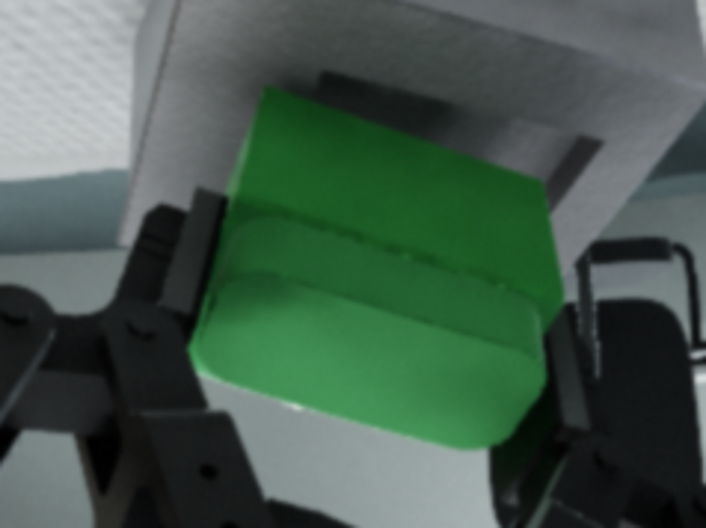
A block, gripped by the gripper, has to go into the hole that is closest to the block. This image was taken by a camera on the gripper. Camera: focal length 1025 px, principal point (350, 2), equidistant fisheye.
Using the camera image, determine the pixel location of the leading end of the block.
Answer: (357, 242)
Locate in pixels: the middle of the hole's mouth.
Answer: (419, 192)
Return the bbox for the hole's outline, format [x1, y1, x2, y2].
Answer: [253, 69, 605, 286]
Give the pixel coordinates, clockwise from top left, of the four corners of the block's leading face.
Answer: (265, 84), (543, 180), (434, 370), (186, 293)
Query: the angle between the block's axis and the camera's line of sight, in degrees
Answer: 37
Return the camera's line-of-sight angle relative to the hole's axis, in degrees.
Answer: 52
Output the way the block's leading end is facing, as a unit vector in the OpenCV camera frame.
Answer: [0.05, -0.40, 0.92]
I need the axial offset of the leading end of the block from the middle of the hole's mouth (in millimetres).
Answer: 14.1
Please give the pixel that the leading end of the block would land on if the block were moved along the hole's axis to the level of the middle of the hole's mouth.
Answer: (360, 190)
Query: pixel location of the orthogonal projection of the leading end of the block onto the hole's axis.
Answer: (418, 243)
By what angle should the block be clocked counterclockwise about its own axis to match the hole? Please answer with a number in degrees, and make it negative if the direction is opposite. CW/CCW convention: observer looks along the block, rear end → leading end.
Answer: 2
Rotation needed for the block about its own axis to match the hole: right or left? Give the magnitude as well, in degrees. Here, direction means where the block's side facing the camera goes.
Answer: 2 degrees left
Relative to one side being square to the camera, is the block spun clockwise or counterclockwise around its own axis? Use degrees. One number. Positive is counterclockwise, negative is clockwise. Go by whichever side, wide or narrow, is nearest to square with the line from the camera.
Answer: -17
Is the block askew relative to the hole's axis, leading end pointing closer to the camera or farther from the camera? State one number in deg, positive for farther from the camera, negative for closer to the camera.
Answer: 18
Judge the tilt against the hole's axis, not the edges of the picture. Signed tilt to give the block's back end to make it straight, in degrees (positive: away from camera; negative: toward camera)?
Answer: +18°
